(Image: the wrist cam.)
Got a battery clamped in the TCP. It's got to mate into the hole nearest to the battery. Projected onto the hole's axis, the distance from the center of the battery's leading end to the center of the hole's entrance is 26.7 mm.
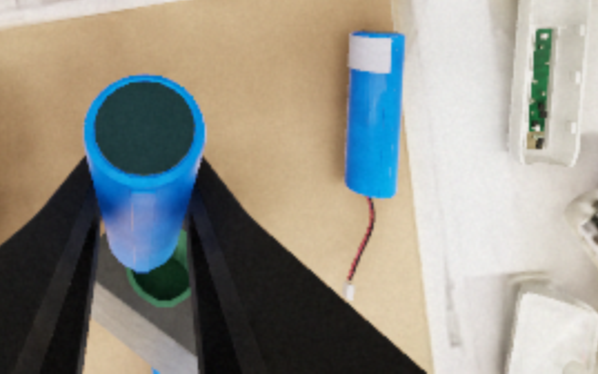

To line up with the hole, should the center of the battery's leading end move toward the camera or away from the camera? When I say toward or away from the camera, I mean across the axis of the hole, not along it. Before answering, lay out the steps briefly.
Leading end at (143, 231), hole at (163, 262)
Gap along the axis ≈ 26.7 mm
Pushed straight in, it lands at (142, 269)
Its miss has a component of 8.7 px toward the camera
Scale that way ≈ 3.04 px/mm
Offset = 8.7 / 3.04 = 2.9 mm
=> Away

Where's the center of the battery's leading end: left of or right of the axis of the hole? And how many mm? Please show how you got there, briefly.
Leading end at (143, 231), hole at (163, 262)
Gap along the axis ≈ 26.7 mm
Pushed straight in, it lands at (142, 269)
Its miss has a component of 21.0 px left
Scale that way ≈ 2.83 px/mm
Offset = 21.0 / 2.83 = 7.4 mm
=> 7.4 mm left

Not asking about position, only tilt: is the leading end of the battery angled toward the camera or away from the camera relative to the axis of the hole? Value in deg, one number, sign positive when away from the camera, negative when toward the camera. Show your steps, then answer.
Leading end at (143, 231)
50 mm back along its center line: (143, 174)
If it were straight, that would be at (145, 128)
The difference has a component of 42.5 px toward the camera
At about 3.7 px/mm, that's 42.5 / 3.7 = 11.5 mm
Its back end leans asin(11.5 / 50) = 13° that way, so its leading end points away from the camera
=> 13
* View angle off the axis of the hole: 23 degrees
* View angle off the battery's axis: 13 degrees
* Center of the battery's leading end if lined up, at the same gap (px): (167, 224)
